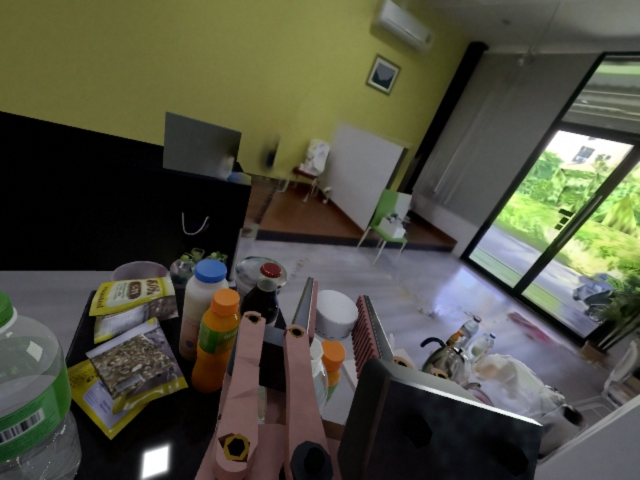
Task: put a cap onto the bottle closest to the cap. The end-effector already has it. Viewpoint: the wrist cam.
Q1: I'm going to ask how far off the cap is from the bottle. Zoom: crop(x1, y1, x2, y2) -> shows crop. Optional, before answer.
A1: crop(260, 290, 370, 400)
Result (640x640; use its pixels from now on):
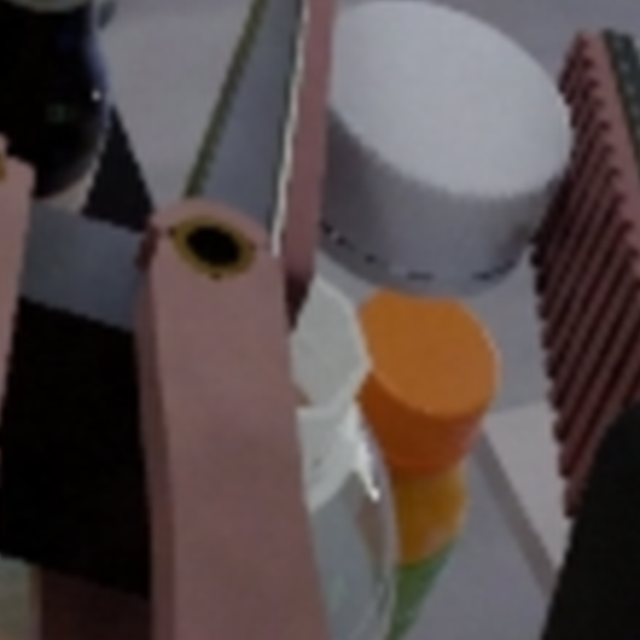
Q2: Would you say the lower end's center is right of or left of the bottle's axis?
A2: right
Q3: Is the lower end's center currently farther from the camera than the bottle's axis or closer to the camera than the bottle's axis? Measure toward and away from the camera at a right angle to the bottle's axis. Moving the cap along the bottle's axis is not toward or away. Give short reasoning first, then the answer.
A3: Lower end at (400, 186), bottle at (276, 334)
Gap along the axis ≈ 35.1 mm
Pushed straight on, it lands at (304, 388)
Its miss has a component of 34.5 px closer to the camera
Scale that way ≈ 6.55 px/mm
Offset = 34.5 / 6.55 = 5.3 mm
Final answer: closer
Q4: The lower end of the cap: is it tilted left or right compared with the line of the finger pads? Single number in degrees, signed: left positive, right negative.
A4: 0
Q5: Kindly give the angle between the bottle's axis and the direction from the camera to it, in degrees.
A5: 42°
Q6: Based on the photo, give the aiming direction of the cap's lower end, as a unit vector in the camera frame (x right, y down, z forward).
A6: [-0.31, 0.85, 0.43]
